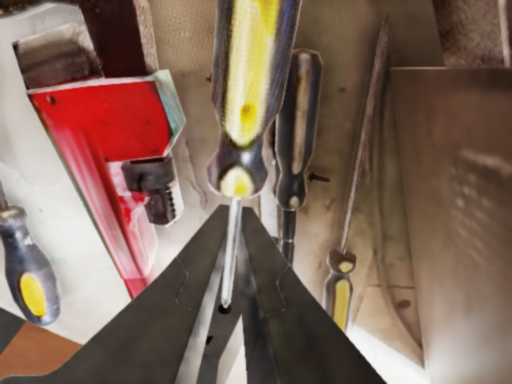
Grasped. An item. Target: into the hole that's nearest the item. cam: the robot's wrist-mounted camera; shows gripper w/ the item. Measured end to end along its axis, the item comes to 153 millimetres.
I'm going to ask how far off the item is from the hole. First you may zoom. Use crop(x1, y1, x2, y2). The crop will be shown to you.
crop(170, 230, 270, 330)
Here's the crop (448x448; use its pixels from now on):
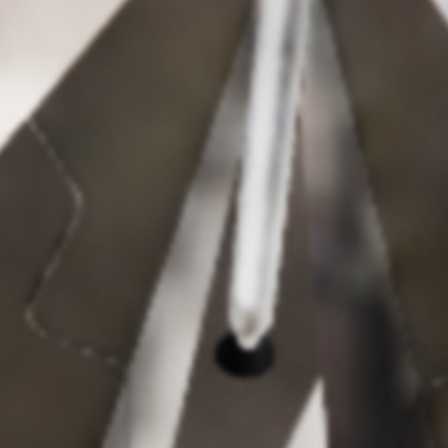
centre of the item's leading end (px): (247, 341)
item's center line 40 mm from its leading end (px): (286, 48)
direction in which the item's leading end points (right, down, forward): [-0.14, 0.83, 0.54]
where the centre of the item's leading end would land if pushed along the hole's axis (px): (241, 390)
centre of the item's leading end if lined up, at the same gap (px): (250, 306)
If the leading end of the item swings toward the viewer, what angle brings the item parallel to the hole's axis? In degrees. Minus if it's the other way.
5
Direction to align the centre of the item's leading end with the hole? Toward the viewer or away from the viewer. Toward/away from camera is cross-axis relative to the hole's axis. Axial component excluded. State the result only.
away
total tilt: 5 degrees
